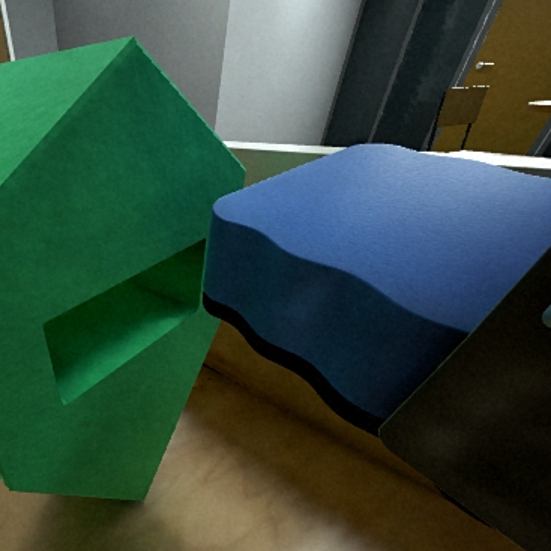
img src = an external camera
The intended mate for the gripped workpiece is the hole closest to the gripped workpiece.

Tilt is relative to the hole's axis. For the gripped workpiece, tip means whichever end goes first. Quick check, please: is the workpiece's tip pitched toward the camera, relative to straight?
No
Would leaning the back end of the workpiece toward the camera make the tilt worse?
Yes
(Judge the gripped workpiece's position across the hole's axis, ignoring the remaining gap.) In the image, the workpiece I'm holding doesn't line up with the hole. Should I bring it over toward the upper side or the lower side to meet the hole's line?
lower
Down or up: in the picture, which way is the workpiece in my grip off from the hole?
up
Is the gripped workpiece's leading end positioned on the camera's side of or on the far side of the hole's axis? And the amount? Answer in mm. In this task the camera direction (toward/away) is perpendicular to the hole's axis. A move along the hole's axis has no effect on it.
15.8 mm to the far side
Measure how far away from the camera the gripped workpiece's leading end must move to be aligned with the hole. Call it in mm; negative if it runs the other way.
-15.8
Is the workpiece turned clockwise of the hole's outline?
No.
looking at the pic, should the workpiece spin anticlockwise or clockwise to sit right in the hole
clockwise
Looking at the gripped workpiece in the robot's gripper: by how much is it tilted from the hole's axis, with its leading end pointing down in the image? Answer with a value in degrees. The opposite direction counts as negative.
-12
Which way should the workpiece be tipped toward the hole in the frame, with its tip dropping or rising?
dropping
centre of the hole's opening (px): [141, 314]
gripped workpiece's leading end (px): [275, 219]
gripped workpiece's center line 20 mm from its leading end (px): [360, 255]
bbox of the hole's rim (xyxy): [41, 237, 206, 407]
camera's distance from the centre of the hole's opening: 8.2 cm
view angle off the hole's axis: 56 deg
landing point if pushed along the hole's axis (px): [213, 207]
